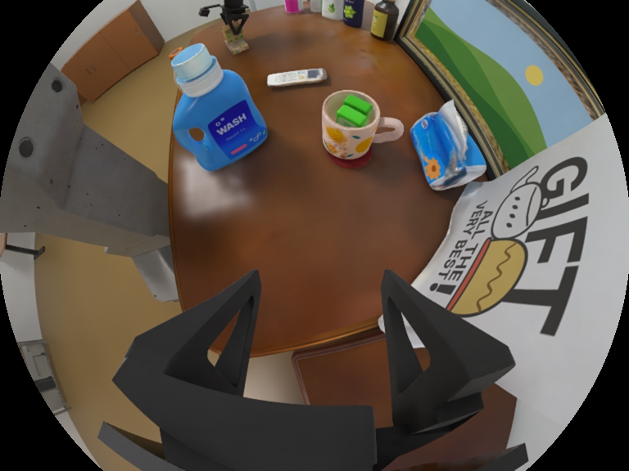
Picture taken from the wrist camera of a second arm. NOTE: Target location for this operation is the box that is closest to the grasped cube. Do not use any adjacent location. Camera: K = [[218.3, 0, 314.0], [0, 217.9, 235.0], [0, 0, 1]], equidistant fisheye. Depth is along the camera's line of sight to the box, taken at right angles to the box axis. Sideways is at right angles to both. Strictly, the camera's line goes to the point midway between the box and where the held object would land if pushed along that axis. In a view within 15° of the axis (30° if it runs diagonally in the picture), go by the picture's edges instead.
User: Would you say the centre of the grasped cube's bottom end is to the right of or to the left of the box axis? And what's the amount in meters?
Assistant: Hard to tell from this view: somewhere between 0.0060 m left and 0.0080 m right. A closer look or another angle would help.
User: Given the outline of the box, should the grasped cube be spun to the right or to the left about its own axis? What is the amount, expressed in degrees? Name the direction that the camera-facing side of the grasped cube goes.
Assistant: Can't tell exactly from this view: probably between 21 deg left and 7 deg right. A closer look or another angle would help.
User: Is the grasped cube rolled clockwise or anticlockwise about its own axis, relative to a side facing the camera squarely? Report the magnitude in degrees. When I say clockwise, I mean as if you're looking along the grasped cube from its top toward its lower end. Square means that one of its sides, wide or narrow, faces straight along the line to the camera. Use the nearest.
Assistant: Unclear from this view: probably between 2 deg anticlockwise and 30 deg anticlockwise. I'd look again from closer, or from another side.
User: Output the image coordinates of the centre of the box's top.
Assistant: (235, 42)
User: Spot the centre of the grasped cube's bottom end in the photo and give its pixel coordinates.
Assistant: (235, 38)
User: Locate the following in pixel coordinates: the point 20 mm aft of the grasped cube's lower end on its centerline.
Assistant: (233, 33)
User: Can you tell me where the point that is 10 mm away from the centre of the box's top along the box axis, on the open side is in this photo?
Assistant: (234, 39)
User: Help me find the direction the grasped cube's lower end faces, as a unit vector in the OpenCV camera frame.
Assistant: [0.05, 0.20, 0.98]
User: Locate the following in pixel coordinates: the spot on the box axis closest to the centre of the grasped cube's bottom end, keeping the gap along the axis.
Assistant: (234, 40)
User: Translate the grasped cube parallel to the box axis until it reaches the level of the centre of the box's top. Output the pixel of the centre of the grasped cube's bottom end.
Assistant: (235, 39)
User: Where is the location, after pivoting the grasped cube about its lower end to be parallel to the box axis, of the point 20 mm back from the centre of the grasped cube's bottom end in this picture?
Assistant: (233, 34)
